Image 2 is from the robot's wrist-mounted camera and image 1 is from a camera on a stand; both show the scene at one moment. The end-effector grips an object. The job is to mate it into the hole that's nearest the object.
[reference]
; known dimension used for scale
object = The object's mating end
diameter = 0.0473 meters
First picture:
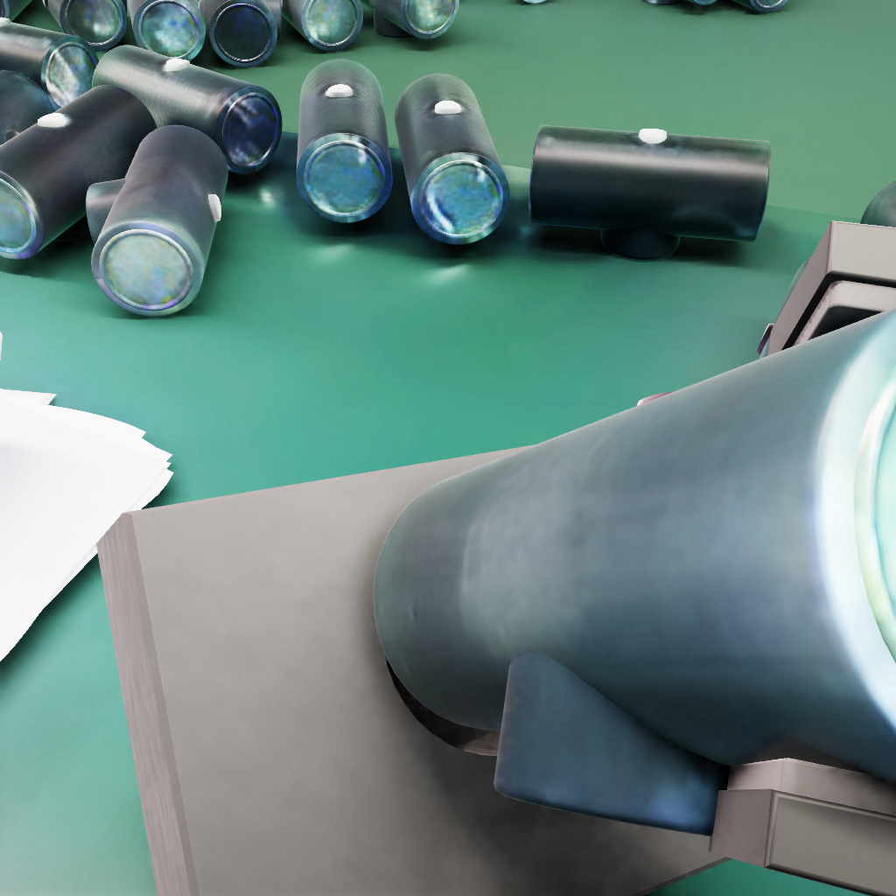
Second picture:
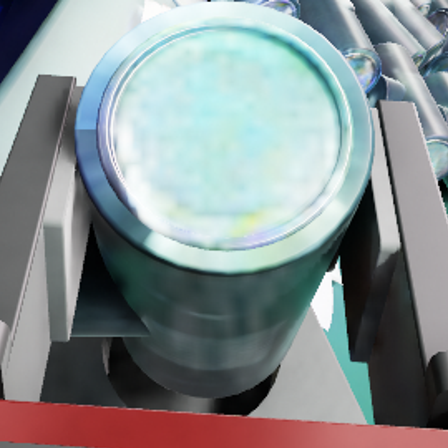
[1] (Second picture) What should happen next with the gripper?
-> Shift the object 3.8 mm left and 7.0 mm toward the bottom of the picture. Then guide it straight in.

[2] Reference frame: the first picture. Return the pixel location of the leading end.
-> (489, 597)

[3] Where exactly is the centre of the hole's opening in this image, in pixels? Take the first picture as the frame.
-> (498, 626)

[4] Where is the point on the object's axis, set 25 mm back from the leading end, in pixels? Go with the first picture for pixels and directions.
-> (555, 590)

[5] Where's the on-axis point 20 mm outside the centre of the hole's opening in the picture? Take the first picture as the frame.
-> (548, 622)

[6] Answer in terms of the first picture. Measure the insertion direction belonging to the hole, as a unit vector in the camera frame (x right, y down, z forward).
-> [-0.40, 0.19, 0.89]

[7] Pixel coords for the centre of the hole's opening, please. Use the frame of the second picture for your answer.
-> (192, 343)

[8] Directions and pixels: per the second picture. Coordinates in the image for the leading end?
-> (208, 309)

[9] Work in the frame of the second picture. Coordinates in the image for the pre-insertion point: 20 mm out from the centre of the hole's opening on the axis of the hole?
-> (194, 324)

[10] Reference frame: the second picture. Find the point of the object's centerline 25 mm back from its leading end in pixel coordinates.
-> (210, 282)

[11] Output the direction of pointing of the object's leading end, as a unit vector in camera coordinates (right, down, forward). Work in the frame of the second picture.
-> [-0.03, 0.33, 0.94]

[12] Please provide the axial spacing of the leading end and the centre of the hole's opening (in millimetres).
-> 8.6

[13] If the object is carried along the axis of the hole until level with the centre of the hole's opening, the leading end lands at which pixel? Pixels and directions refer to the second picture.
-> (206, 318)

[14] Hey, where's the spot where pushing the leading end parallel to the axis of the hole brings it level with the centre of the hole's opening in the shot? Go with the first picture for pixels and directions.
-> (469, 600)

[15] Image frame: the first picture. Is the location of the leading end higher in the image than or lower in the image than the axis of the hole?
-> Higher

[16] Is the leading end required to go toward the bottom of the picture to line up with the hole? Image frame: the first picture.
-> Yes
